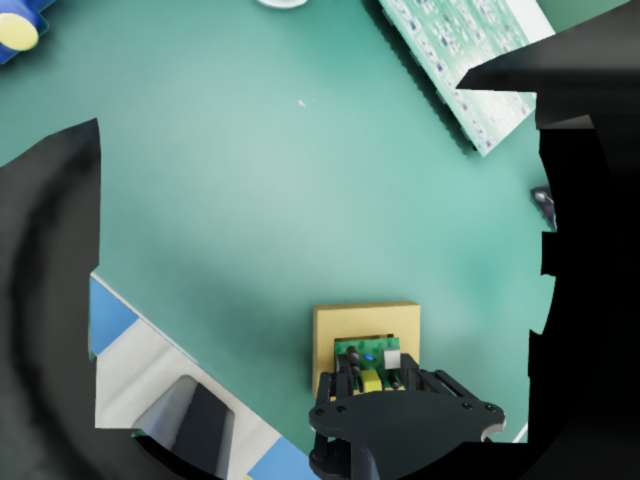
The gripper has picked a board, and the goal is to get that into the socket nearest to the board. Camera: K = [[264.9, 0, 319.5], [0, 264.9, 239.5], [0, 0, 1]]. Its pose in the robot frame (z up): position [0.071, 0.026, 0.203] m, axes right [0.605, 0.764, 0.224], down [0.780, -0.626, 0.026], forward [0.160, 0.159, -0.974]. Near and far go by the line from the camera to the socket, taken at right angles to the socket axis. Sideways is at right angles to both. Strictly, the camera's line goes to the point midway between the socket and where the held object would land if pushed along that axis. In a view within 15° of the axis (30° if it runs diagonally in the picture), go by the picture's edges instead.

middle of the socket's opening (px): [364, 359]
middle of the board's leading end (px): [368, 363]
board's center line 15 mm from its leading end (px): [372, 373]
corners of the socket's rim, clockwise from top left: [334, 338], [393, 333], [392, 379], [333, 386]
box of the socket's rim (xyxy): [333, 333, 393, 386]
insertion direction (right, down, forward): [-0.22, -0.03, 0.97]
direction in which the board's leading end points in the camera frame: [-0.02, 0.02, 1.00]
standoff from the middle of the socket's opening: 7.5 mm
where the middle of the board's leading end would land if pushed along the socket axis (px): [364, 359]

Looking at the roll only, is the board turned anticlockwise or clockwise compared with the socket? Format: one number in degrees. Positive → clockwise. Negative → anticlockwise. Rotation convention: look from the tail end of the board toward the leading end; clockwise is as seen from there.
-4

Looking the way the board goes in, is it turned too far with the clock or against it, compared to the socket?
Against it

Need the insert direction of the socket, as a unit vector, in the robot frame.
[0.00, 0.00, -1.00]

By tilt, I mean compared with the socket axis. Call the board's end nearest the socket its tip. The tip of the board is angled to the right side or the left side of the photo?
It is angled to the right side.

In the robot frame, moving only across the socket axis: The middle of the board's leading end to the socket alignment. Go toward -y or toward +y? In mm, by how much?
-y, 0.2 mm

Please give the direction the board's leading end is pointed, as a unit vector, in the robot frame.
[0.16, 0.13, -0.98]

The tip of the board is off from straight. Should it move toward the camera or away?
toward

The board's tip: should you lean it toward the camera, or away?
toward

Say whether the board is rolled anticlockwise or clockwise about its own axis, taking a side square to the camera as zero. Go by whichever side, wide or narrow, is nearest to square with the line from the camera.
clockwise
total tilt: 12 degrees
